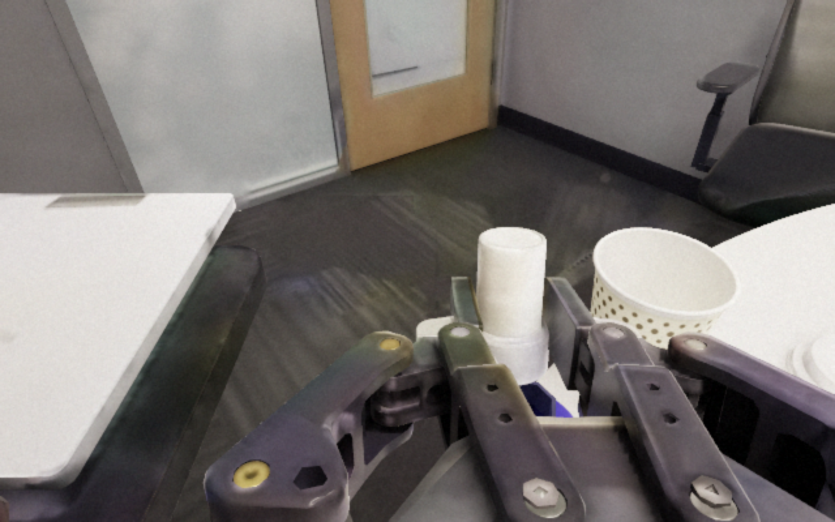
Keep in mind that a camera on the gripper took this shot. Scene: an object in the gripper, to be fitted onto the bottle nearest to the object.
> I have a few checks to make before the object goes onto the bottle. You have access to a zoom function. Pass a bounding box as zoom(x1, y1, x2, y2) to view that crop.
zoom(350, 200, 620, 470)
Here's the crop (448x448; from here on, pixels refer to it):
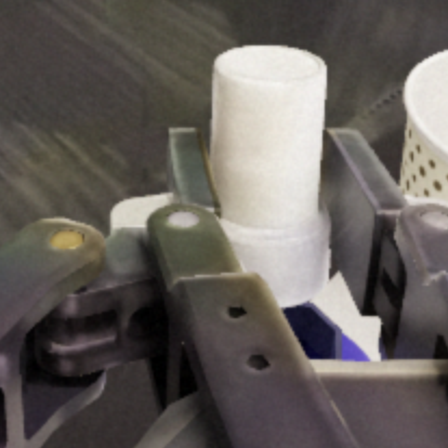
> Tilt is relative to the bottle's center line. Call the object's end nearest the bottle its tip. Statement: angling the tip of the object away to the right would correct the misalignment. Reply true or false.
false
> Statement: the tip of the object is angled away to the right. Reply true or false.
true
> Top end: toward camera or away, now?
away
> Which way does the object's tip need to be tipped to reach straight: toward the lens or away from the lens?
Away from the lens, by 13°.
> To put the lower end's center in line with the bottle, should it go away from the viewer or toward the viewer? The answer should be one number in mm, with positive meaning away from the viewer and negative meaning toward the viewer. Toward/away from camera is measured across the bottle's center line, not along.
-4.0
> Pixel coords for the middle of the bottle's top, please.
[291, 338]
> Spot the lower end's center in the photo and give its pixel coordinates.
[259, 268]
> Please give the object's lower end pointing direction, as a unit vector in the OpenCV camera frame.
[0.02, 0.92, 0.38]
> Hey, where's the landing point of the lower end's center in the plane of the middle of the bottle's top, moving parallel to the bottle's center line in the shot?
[253, 316]
